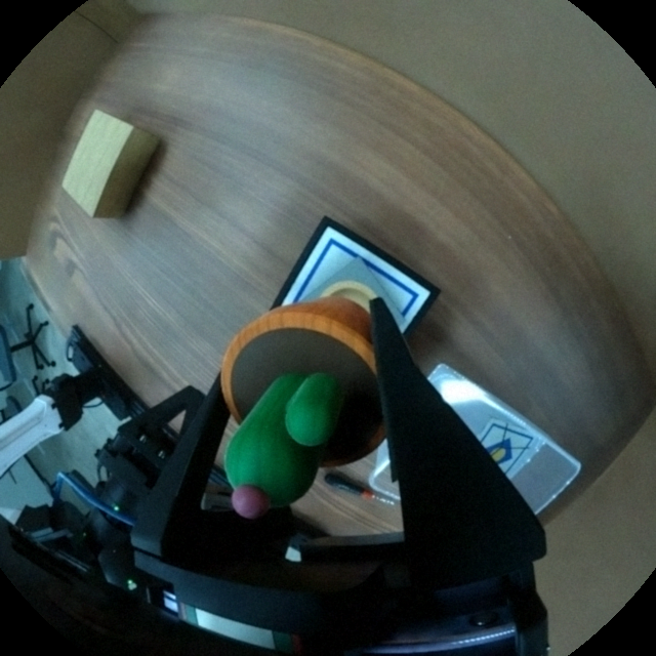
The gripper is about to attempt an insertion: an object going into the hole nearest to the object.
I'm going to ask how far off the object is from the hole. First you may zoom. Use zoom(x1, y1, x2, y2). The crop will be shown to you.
zoom(60, 260, 450, 650)
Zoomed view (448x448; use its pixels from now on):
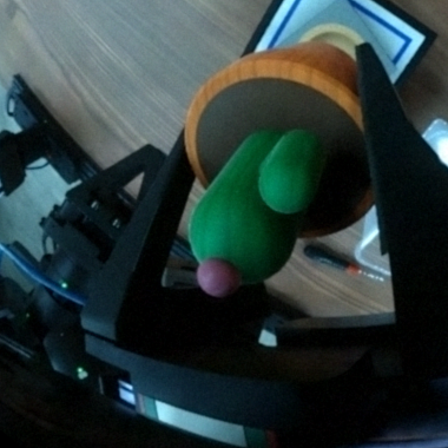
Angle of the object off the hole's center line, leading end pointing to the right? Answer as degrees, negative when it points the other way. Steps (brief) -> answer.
Leading end at [315, 92]
50 mm back along its center line: [283, 154]
If it were straight, that would be at [292, 143]
The difference has a component of 9.2 px to the left
At about 3.5 px/mm, that's 9.2 / 3.5 = 2.6 mm
Its back end leans asin(2.6 / 50) = 3° that way, so its leading end points to the right
Answer: 3
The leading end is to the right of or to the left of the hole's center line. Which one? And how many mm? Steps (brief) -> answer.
Leading end at [315, 92], hole at [331, 62]
Gap along the axis ≈ 127.3 mm
Pushed straight in, it lands at [335, 46]
Its miss has a component of 3.8 px to the right
Scale that way ≈ 1.23 px/mm
Offset = 3.8 / 1.23 = 3.1 mm
Answer: 3.1 mm right
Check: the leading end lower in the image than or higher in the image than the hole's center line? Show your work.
Leading end at [315, 92], hole at [331, 62]
Gap along the axis ≈ 127.3 mm
Pushed straight in, it lands at [335, 46]
Its miss has a component of 16.3 px toward the top of the picture
Scale that way ≈ 1.22 px/mm
Offset = 16.3 / 1.22 = 13.4 mm
Answer: Higher
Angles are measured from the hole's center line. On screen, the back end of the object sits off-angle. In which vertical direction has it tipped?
Down
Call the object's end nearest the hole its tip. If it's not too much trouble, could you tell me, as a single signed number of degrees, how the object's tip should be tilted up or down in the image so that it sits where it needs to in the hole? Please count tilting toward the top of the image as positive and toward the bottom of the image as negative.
-4°
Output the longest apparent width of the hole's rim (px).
62
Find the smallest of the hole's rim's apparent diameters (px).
60
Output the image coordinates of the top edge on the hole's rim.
[331, 31]
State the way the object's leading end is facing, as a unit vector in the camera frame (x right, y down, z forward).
[0.20, -0.31, 0.93]
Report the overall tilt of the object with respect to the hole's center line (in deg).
5
